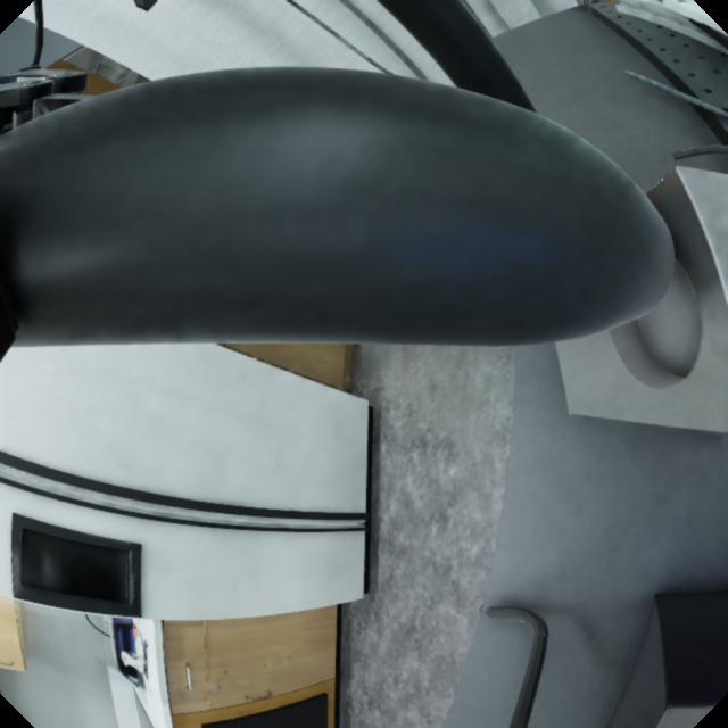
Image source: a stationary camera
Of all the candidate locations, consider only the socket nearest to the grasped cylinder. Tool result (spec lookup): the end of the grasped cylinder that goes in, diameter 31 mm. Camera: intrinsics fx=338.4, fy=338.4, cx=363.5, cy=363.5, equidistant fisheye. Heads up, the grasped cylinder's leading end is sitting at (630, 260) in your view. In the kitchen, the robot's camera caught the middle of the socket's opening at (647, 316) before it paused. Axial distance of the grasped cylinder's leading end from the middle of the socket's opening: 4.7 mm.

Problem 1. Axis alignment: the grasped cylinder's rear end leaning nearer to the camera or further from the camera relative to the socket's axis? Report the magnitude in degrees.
13° nearer

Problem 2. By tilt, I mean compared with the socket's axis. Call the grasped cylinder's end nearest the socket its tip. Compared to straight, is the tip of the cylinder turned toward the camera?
No

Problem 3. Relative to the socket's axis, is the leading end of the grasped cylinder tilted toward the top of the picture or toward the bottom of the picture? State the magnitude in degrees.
13° down

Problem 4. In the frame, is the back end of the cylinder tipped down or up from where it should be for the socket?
up

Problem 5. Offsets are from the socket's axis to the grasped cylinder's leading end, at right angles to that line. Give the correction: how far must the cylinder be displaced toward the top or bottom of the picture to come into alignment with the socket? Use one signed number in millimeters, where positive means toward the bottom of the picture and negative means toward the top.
+12.6 mm

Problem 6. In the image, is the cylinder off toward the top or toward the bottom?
Top

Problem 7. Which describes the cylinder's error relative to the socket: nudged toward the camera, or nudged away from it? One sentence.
It's nudged toward the camera.

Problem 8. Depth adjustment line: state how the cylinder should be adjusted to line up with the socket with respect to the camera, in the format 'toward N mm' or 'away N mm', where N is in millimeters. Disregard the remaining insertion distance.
away 3.1 mm

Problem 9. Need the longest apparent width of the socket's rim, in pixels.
149

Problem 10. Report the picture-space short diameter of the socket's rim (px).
93

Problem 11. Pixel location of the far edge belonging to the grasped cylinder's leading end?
(591, 268)

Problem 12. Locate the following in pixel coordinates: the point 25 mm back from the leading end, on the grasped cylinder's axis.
(547, 236)

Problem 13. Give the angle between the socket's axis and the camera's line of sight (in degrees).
46

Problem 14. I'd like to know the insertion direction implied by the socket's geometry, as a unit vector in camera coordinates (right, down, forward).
[0.97, -0.21, -0.08]

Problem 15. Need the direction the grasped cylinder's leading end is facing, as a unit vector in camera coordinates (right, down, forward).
[0.99, 0.01, 0.16]

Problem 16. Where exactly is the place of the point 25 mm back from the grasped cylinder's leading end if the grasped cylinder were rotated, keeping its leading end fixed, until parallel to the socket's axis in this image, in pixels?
(536, 274)

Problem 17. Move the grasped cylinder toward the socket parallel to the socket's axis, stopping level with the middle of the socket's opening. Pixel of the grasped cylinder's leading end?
(644, 259)

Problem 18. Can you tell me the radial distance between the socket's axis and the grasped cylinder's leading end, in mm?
13.0
